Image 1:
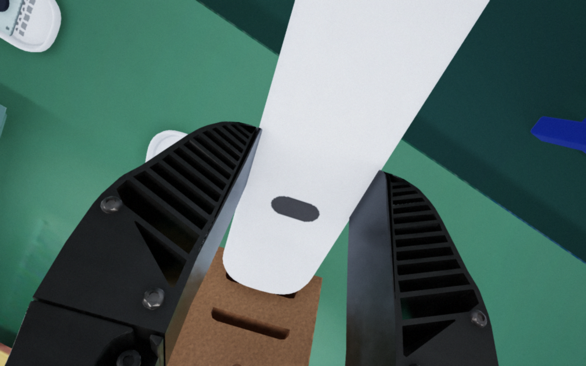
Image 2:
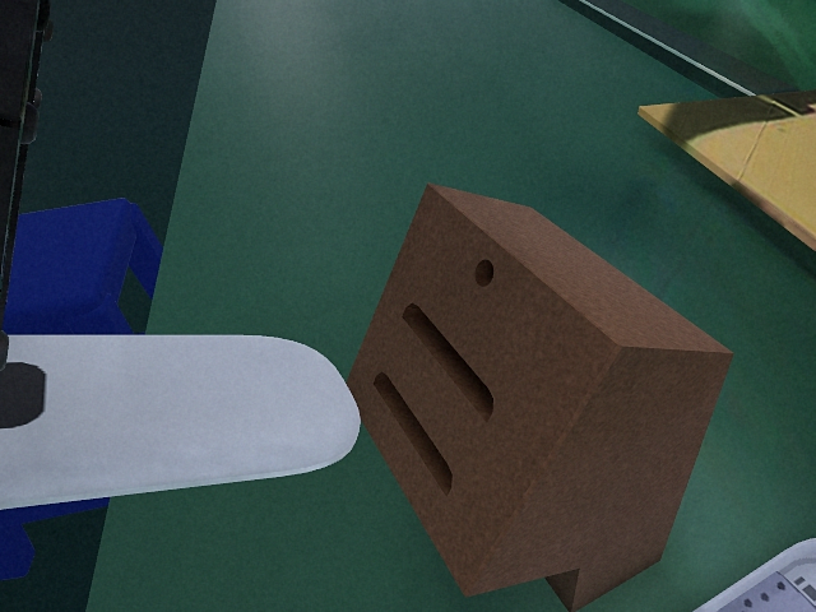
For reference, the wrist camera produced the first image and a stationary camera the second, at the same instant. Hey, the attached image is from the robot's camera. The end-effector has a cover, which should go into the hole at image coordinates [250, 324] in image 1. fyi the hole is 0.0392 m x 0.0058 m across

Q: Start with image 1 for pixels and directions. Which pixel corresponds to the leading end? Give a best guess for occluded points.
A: (258, 287)

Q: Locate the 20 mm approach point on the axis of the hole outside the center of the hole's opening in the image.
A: (256, 308)

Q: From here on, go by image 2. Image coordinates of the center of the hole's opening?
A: (445, 354)

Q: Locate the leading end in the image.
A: (349, 391)

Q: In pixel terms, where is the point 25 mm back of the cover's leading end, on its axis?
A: (227, 397)

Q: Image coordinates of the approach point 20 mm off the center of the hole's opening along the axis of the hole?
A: (369, 351)

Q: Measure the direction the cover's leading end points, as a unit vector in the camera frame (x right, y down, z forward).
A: [0.87, 0.02, 0.50]

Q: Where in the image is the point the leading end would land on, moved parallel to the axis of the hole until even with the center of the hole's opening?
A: (433, 390)

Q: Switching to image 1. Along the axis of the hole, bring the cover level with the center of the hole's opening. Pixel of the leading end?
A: (251, 305)

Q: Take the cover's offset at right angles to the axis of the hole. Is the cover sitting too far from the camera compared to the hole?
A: Yes

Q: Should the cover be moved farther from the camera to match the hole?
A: No

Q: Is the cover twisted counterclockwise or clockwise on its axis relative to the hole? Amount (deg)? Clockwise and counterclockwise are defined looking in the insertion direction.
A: Counterclockwise, 2°

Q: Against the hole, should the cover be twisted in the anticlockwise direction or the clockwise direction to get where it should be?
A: clockwise

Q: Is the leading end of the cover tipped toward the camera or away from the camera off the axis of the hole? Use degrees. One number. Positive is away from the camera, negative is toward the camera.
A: -6

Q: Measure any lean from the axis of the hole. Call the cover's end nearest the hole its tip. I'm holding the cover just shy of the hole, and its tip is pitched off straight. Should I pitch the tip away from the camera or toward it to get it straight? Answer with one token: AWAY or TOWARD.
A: AWAY

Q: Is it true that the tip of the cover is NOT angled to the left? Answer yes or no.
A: no

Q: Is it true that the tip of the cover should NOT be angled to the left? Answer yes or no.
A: yes

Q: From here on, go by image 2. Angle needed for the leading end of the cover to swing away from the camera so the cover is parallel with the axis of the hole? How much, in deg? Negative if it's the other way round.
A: 5

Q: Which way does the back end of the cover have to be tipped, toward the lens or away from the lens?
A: Toward the lens

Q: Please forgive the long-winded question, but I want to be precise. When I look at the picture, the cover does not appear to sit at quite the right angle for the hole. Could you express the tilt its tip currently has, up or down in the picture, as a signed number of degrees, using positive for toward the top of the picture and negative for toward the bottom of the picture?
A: +3°

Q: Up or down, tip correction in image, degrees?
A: Down 3°
